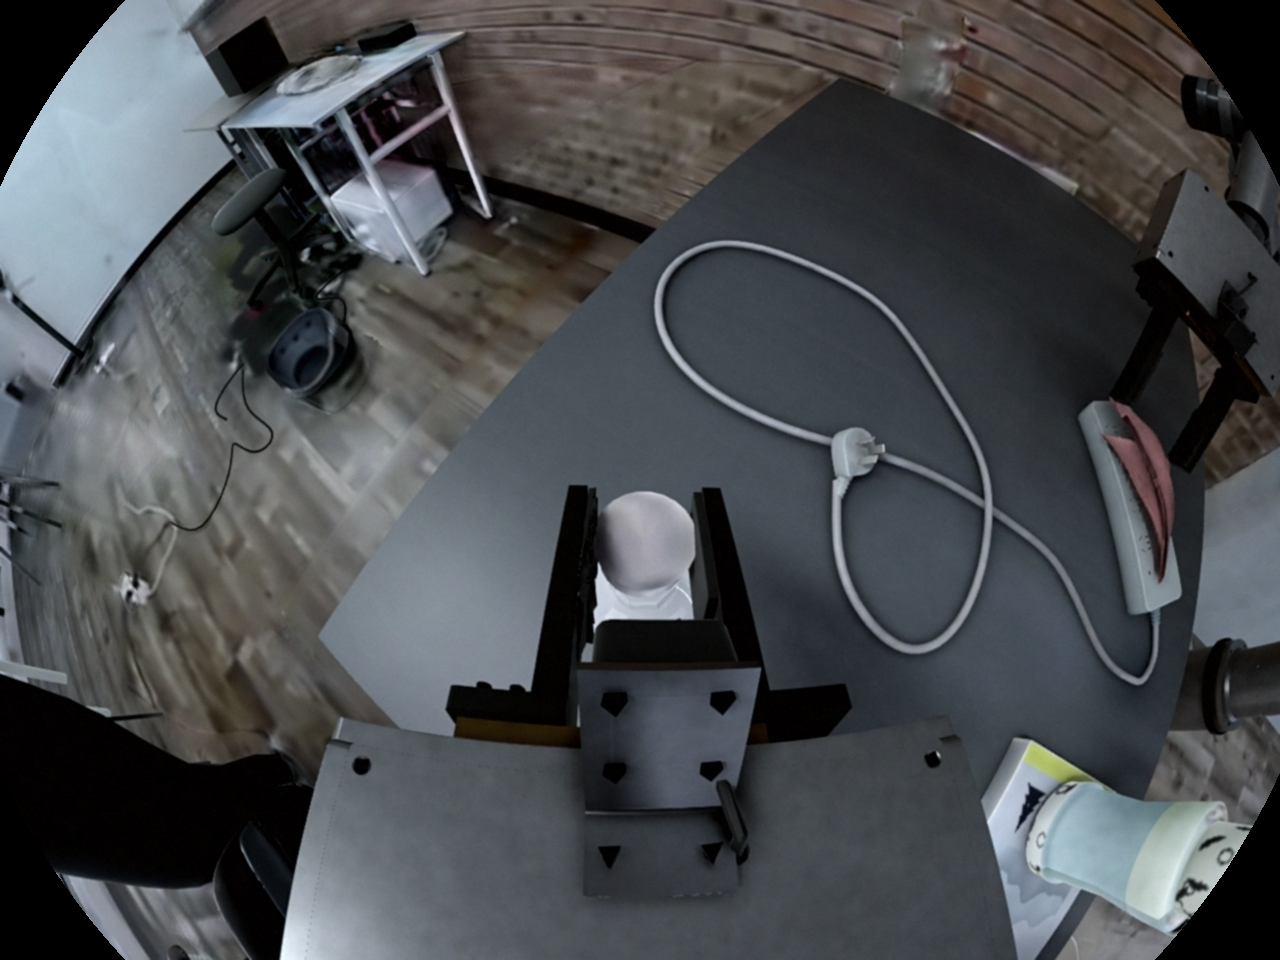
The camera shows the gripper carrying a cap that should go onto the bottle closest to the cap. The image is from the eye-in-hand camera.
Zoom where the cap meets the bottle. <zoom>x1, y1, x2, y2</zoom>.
<zoom>570, 460, 750, 640</zoom>
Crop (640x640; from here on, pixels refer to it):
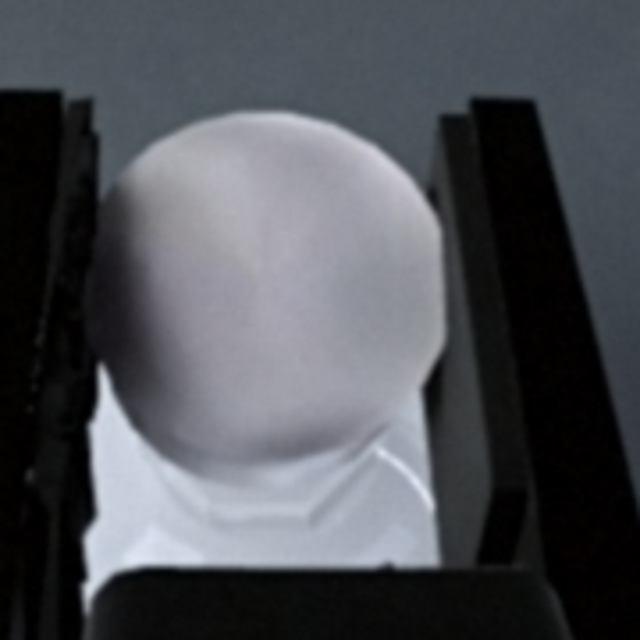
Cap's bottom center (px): [258, 338]
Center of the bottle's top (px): [256, 398]
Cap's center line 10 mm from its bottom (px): [262, 304]
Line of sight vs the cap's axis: 19 degrees
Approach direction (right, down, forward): [0.07, 0.36, 0.93]

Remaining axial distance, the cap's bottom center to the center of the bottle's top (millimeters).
Unclear when looking along the axis: about 2 to 21 mm. A look from the side would help.
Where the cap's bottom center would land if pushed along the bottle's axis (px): [261, 348]
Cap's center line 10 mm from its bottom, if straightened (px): [251, 316]

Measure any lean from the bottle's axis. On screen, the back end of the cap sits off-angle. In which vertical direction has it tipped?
Up

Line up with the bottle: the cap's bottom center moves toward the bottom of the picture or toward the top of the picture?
Down

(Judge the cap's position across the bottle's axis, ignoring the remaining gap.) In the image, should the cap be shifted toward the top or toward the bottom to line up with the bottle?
Toward the bottom

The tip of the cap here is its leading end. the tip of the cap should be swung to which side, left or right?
right
